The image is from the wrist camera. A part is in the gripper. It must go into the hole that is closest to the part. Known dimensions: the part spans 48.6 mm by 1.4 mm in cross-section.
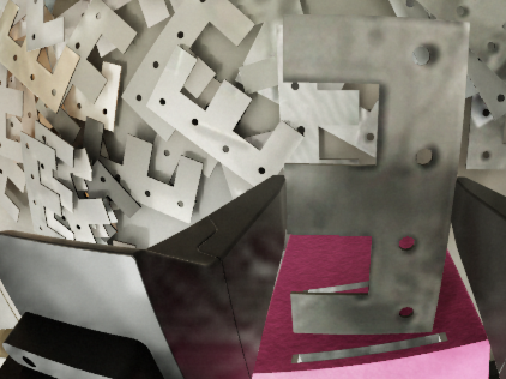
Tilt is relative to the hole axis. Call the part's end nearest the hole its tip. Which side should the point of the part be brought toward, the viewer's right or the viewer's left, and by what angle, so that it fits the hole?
The viewer's right, 12°
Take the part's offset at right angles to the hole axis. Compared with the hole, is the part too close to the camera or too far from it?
Too far
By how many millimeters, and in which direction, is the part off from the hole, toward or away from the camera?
1.6 mm away from the camera
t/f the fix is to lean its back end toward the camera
false
